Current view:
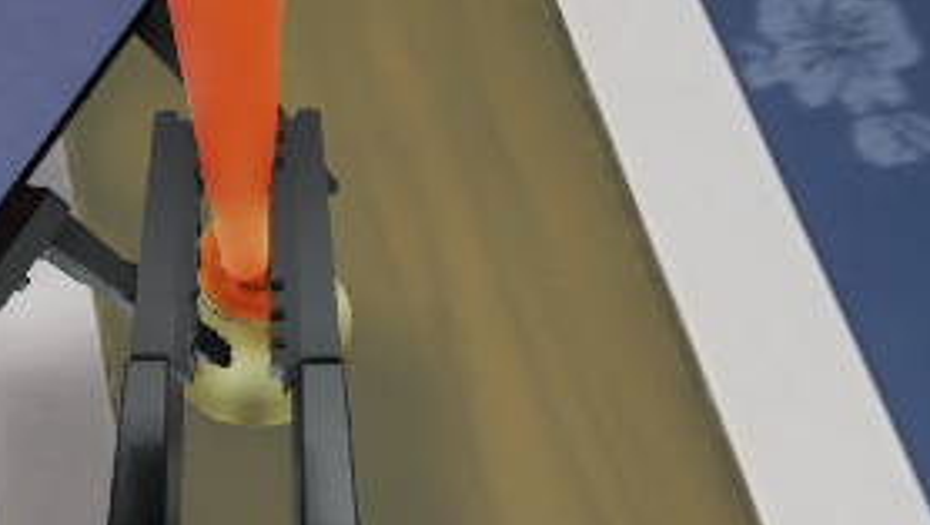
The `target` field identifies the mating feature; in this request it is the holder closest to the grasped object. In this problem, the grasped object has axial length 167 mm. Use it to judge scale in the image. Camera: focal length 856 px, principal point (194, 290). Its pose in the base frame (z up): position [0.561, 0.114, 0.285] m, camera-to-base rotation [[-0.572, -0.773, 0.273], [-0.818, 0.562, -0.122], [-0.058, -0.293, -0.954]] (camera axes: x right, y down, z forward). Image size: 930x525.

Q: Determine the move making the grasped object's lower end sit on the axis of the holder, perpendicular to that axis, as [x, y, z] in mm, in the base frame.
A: [-0.3, -3.6, 0.0]

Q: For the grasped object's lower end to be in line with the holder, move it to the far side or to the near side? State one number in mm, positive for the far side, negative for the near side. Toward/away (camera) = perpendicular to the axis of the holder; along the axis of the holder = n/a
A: 2.0

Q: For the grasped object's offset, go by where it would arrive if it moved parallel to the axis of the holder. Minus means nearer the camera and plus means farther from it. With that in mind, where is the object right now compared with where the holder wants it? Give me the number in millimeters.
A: -2.0 mm

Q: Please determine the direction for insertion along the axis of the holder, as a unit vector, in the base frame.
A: [0.00, 0.00, -1.00]

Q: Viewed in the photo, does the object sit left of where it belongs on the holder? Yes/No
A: Yes

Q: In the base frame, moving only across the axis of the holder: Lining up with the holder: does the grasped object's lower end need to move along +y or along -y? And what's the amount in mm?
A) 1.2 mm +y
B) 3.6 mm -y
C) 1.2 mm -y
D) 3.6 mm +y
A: B

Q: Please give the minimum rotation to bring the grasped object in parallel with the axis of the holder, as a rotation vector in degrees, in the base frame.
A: [6, 7, 0]

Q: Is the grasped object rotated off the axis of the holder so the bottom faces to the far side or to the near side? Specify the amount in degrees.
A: 9° to the far side

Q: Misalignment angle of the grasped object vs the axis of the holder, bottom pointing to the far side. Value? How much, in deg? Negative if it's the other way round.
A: 9

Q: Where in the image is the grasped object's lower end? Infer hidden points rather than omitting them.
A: (244, 258)

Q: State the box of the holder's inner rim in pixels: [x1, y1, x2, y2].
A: [198, 208, 315, 319]

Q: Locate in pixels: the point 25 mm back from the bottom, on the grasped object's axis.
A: (243, 239)

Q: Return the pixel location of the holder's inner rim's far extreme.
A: (257, 208)

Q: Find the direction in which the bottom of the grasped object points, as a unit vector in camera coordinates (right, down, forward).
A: [0.07, 0.14, 0.99]

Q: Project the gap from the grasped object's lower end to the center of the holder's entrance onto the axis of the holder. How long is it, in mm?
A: Hard to tell from this far: probably 0 to 24 mm. A closer look would help.

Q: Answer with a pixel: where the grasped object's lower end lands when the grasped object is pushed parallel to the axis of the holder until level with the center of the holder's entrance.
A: (245, 269)
